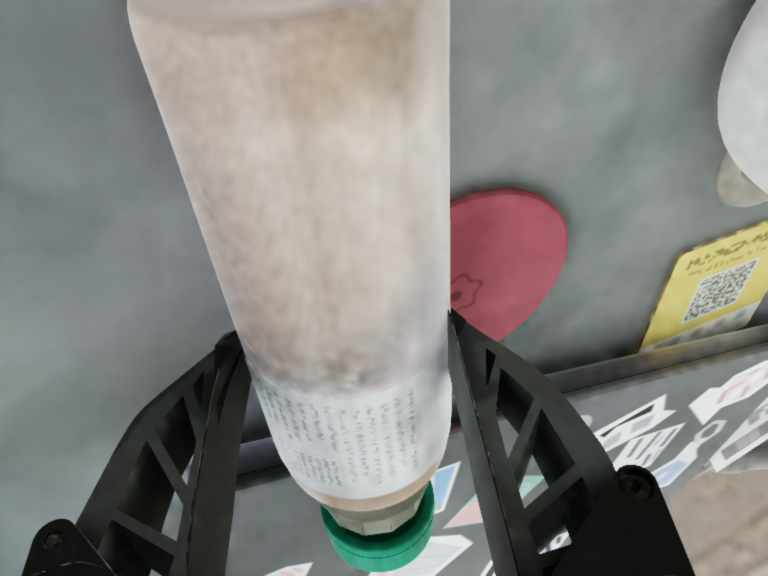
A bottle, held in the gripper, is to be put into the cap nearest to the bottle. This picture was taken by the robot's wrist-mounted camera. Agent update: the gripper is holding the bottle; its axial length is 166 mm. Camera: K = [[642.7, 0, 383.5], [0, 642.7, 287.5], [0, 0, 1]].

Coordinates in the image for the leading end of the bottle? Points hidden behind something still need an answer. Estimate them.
[373, 486]
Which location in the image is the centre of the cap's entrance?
[376, 496]
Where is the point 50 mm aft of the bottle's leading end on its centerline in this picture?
[357, 397]
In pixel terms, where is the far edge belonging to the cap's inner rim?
[370, 456]
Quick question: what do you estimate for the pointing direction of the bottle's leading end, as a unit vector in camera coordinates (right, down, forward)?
[0.08, 0.72, 0.69]
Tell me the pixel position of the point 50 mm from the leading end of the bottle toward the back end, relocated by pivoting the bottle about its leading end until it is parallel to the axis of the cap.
[358, 390]
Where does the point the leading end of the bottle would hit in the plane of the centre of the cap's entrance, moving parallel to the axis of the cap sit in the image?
[376, 504]
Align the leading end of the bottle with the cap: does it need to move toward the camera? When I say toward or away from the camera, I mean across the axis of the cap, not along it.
No
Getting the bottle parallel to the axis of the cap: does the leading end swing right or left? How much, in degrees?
0 degrees
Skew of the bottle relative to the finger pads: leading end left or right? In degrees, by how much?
Right, 1 degree
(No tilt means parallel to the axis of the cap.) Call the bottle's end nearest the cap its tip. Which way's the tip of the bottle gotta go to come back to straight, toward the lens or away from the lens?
Toward
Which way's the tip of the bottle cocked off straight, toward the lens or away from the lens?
Away
